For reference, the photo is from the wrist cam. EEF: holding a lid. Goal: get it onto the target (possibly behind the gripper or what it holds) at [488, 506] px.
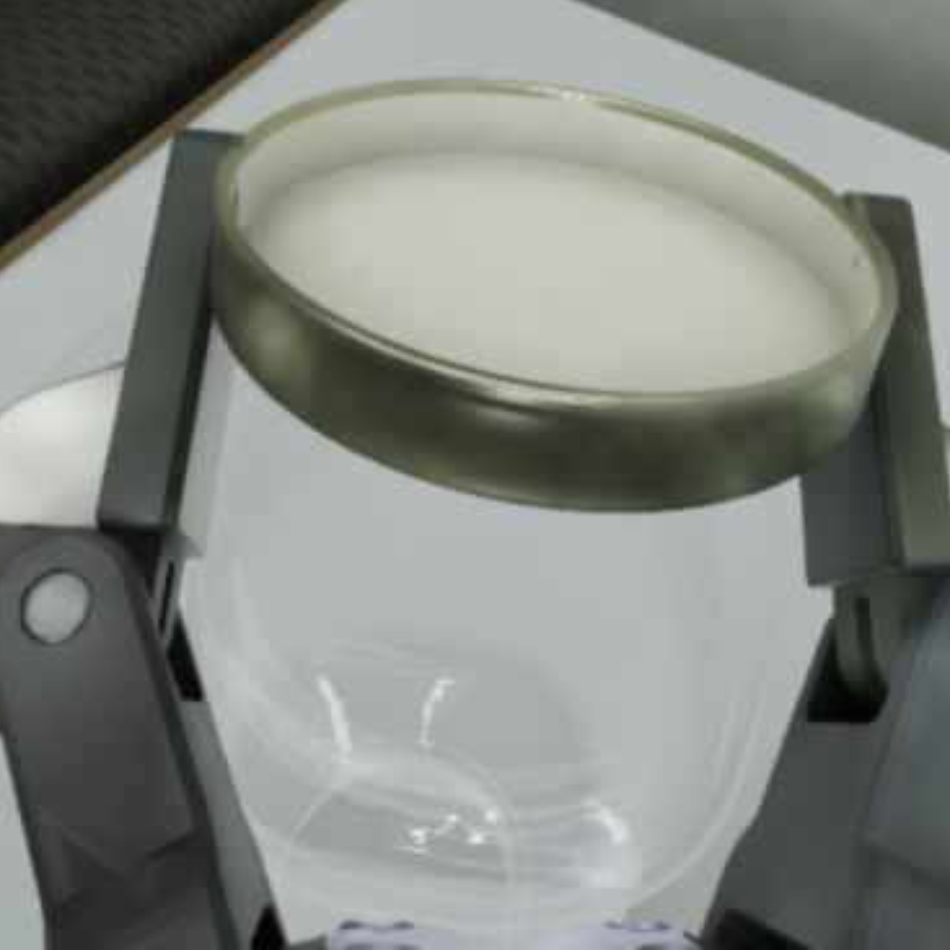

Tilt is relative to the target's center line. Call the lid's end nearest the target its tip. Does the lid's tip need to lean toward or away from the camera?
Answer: It needs to lean away from the camera.

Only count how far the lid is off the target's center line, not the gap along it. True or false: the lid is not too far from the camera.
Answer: True

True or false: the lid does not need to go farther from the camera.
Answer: False

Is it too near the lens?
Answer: Yes
